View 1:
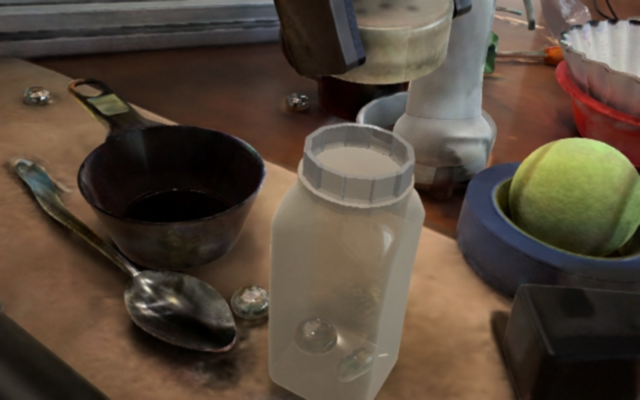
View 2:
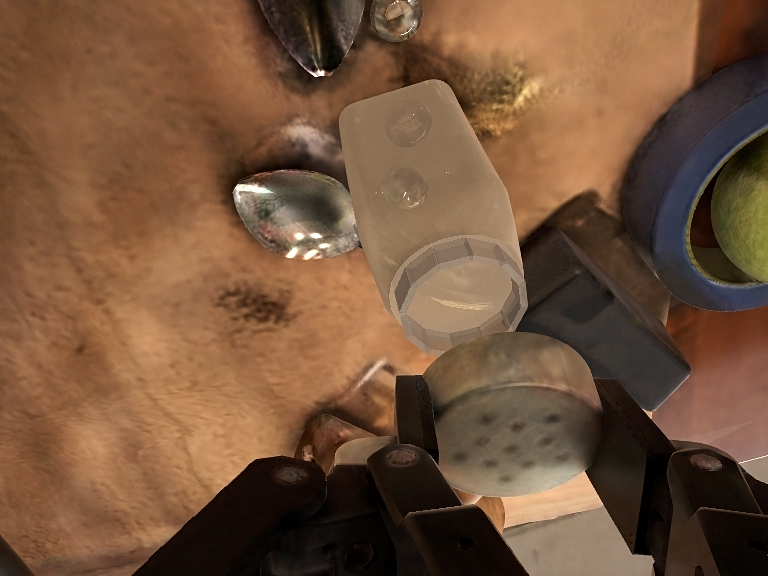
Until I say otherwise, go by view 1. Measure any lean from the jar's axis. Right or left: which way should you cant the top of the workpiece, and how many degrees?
Right, 3 degrees

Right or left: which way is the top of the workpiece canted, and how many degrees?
Left, 3 degrees

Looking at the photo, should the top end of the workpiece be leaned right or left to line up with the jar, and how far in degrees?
Right, 3°

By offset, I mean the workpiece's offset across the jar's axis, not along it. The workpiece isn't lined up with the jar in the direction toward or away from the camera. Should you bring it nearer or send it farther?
Nearer

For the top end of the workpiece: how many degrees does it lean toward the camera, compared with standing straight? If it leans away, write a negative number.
+7°

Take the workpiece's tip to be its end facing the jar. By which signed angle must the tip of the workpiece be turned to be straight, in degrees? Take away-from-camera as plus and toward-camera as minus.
-7°

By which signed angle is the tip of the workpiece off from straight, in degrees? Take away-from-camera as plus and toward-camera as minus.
+7°
